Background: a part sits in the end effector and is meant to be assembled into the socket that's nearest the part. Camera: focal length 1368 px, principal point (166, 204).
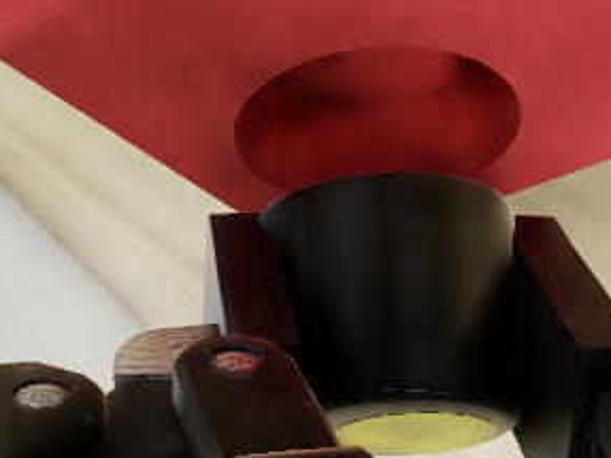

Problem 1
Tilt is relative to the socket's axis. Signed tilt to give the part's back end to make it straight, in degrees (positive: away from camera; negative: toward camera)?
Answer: -6.3°
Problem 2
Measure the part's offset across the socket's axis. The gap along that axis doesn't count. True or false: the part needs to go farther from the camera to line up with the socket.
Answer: False
